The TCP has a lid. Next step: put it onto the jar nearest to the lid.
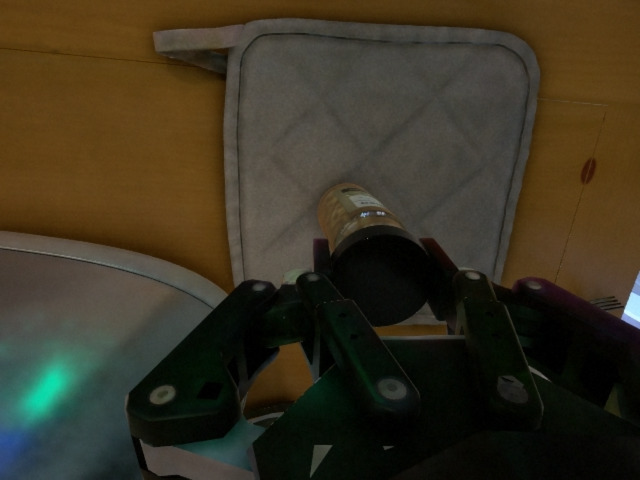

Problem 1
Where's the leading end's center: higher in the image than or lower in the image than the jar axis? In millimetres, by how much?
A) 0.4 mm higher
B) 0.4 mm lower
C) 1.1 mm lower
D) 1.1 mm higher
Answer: D

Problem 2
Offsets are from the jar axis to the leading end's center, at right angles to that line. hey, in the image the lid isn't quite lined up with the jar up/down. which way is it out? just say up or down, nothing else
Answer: up

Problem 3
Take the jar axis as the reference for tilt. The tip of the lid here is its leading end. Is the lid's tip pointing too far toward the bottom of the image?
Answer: No

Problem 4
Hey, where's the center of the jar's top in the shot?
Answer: (379, 257)

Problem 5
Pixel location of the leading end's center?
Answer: (377, 271)

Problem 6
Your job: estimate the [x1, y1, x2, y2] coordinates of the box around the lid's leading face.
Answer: [327, 224, 427, 313]

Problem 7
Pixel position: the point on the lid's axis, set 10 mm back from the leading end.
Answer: (381, 283)

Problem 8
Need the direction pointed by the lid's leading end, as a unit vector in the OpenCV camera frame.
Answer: [-0.02, -0.39, 0.92]

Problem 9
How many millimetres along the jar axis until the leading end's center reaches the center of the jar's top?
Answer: 17.3 mm

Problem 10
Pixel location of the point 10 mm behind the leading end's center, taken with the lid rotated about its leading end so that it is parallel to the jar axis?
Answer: (384, 281)

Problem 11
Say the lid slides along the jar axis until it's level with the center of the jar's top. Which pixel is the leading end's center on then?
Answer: (367, 256)
